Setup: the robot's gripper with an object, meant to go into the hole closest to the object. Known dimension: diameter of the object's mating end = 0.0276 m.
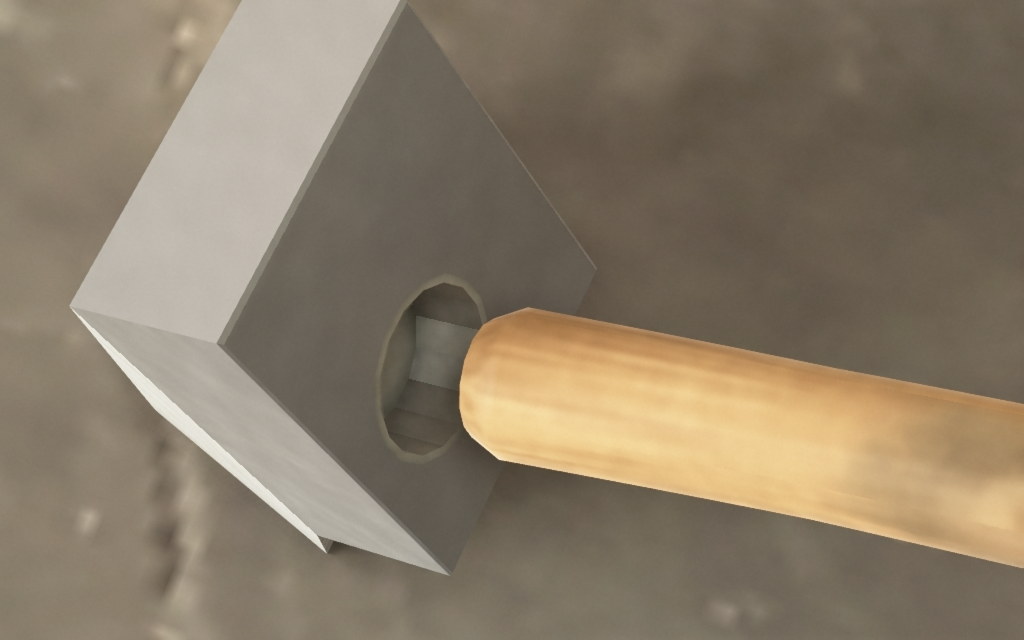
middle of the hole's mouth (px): (433, 369)
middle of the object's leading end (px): (486, 379)
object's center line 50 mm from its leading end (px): (747, 420)
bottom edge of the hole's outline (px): (412, 455)
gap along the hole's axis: 11.6 mm
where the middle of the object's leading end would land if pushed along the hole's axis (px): (434, 366)

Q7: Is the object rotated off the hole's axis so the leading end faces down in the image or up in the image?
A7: down

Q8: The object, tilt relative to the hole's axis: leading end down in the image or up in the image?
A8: down

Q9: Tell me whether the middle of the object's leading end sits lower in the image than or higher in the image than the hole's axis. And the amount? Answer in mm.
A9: higher, 0.5 mm

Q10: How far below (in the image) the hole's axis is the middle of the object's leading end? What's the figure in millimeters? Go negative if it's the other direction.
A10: -0.5

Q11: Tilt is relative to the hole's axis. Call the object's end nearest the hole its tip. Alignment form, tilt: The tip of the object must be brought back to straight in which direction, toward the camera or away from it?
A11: The tip must be brought back 7° away from the camera.
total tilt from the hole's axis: 8 degrees
